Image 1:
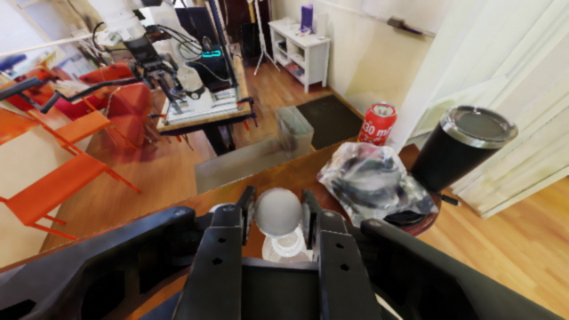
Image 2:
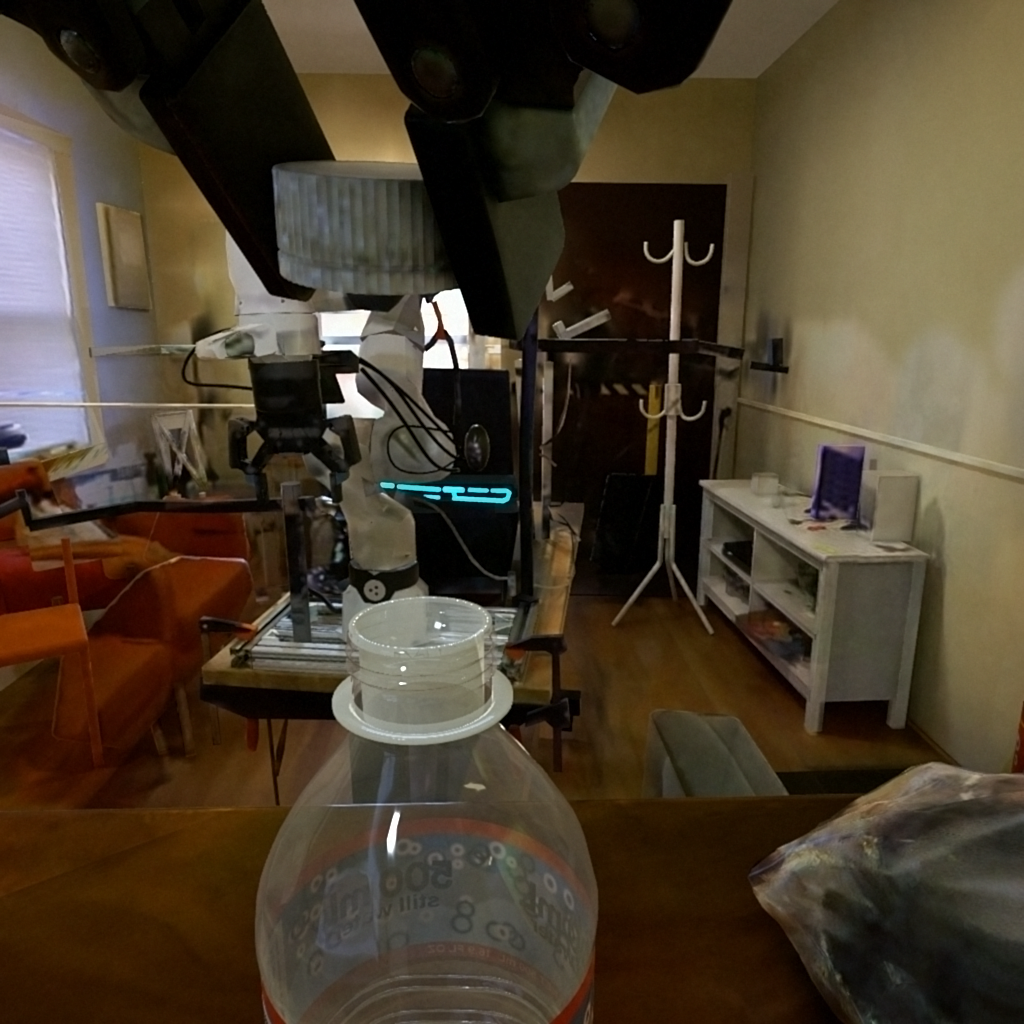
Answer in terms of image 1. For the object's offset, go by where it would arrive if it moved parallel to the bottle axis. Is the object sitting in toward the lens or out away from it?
in
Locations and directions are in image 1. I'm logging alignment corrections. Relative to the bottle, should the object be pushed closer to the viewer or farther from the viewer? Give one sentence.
It should be pushed farther from the viewer.
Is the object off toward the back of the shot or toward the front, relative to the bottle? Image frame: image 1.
Toward the front
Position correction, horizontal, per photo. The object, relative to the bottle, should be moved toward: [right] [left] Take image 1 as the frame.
Right
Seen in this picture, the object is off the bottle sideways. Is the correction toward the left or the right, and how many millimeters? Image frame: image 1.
Toward the right, 3.2 mm
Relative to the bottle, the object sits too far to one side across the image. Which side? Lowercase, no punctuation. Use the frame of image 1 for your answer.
left
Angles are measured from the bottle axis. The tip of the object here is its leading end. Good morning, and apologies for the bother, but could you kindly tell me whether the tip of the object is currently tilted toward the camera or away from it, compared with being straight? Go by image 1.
Away
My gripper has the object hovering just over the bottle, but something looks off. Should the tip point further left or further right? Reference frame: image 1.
Further right.
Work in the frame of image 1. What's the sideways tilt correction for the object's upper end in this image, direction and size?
Left, 4.1°
